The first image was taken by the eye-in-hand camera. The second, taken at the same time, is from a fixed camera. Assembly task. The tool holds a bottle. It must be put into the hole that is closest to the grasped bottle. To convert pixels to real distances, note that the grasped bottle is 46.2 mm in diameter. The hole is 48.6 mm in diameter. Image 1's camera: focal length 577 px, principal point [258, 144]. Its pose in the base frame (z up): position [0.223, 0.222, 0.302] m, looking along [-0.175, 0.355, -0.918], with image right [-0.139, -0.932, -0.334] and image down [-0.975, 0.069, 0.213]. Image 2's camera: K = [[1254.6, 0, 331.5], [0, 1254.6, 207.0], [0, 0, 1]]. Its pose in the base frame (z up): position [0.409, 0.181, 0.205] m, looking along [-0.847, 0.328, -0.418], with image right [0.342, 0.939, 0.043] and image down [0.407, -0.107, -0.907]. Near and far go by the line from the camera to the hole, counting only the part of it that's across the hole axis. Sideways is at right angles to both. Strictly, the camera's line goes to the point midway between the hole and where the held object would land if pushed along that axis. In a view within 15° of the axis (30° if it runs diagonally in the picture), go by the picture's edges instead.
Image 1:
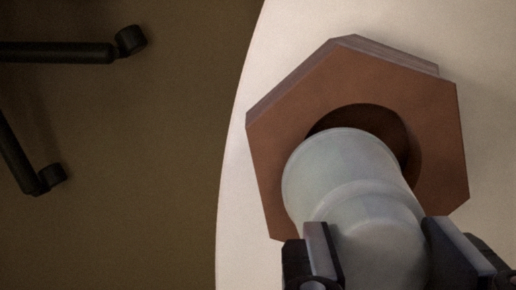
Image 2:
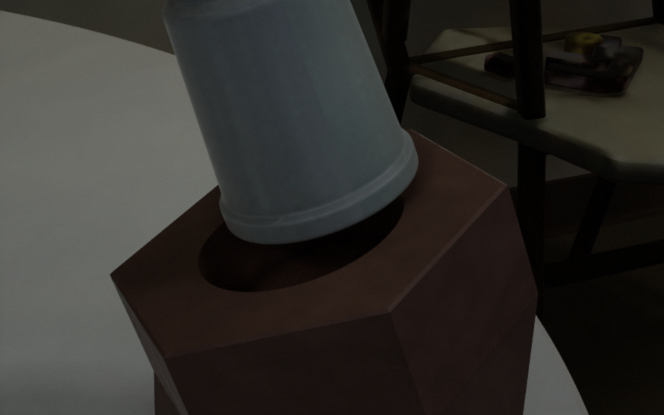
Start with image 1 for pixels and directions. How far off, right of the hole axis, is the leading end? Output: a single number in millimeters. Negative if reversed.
-10.4
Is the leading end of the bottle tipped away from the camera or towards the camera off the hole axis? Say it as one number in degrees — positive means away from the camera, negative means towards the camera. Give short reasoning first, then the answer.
Leading end at [340, 184]
50 mm back along its center line: [366, 237]
If it were straight, that would be at [364, 237]
The difference has a component of 0.6 px away from the camera
At about 3.01 px/mm, that's 0.6 / 3.01 = 0.2 mm
Its rear end leans asin(0.2 / 50) = 0° that way
Answer: 0
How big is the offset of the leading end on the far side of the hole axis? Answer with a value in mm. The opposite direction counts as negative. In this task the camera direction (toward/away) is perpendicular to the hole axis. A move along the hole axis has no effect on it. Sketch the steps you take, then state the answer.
Image 1: leading end at [340, 184], hole at [359, 163]
Image 2: leading end at [322, 190], hole at [300, 229]
Let g be the gap along the axis, d the offset away from image 1's camera, and s the offset to the right in image 1
s ≈ -10.4 mm
In image 1 it looks 3.0 mm out along the axis: 0.34 g + 0.94 d + 0.06 s = 3.0
In image 2 it looks 6.7 mm out along the axis: 0.9 g + 0.38 d - 0.22 s = 6.7
Solving: g = 3.9 mm, d = 2.5 mm
Answer: 2.5
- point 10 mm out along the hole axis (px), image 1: [364, 171]
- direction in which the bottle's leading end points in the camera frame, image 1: [-0.02, -0.26, 0.97]
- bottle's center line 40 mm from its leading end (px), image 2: [263, 31]
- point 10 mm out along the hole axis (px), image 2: [285, 191]
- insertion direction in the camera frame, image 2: [0.30, 0.85, 0.43]
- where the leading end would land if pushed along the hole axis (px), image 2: [327, 204]
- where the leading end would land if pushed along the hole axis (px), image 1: [339, 181]
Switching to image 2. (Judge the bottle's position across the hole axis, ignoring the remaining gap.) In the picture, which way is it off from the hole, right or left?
right
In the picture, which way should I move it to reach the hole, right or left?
left
